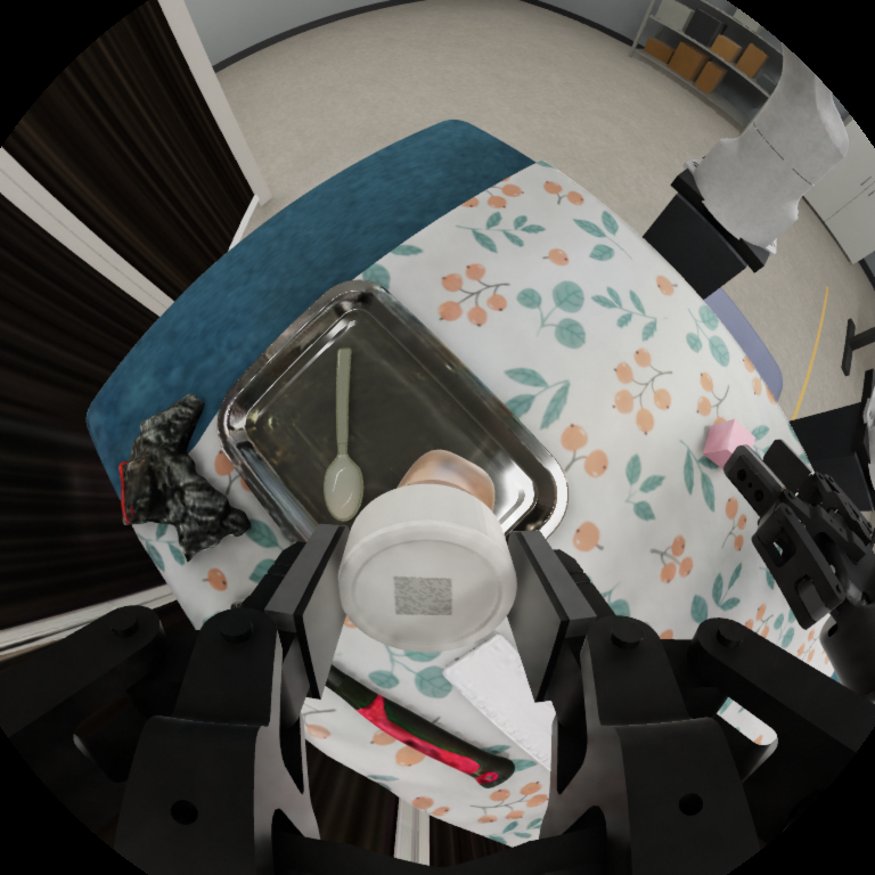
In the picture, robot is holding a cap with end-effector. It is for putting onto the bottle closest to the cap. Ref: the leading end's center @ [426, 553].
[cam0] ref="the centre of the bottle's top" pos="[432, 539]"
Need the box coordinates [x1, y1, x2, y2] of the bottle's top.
[372, 480, 491, 596]

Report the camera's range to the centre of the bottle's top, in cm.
11.2 cm

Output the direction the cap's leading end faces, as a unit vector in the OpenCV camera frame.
[-0.03, -0.32, 0.95]

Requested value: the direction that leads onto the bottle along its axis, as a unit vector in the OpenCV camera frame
[-0.03, 0.14, 0.99]

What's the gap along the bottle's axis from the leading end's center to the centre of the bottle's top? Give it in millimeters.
Hard to tell when looking along the axis: probably 13 to 25 mm. A look from the side would settle it.

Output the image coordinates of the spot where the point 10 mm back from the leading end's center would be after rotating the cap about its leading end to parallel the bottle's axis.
[426, 560]

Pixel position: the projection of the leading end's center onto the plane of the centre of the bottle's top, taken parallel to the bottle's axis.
[426, 544]

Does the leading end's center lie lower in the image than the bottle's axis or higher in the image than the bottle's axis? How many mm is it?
2 mm lower

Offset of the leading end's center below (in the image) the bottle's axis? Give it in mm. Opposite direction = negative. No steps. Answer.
2

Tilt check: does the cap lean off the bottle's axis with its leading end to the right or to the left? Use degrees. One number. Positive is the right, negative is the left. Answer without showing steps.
0

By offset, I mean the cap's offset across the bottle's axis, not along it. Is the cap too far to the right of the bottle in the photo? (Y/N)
N

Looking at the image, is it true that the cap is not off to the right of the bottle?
Yes

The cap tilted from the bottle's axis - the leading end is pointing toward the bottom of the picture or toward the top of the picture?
Up

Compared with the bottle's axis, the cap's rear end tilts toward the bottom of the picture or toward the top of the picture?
Down

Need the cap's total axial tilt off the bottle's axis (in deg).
27
